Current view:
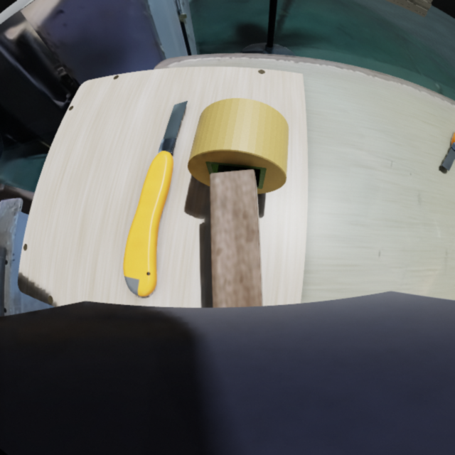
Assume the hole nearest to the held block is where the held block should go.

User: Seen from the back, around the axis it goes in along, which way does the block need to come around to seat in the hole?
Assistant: Clockwise
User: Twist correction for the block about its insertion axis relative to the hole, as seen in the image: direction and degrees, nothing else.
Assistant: clockwise 6.3°
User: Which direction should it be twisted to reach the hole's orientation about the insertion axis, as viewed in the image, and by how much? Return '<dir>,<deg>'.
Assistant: clockwise,6.3
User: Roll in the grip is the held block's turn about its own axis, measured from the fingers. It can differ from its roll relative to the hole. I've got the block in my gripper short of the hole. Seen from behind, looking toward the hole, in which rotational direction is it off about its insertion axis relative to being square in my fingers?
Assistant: Counter-clockwise
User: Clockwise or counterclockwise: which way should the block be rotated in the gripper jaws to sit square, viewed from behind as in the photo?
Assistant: Clockwise
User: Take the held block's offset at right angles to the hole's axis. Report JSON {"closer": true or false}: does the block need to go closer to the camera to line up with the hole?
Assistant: {"closer": false}
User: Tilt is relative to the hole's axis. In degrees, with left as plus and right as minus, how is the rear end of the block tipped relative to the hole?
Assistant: -10.4°
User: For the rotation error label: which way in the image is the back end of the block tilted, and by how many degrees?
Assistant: Right, 10.4°
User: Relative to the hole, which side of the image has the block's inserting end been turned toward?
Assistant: Left
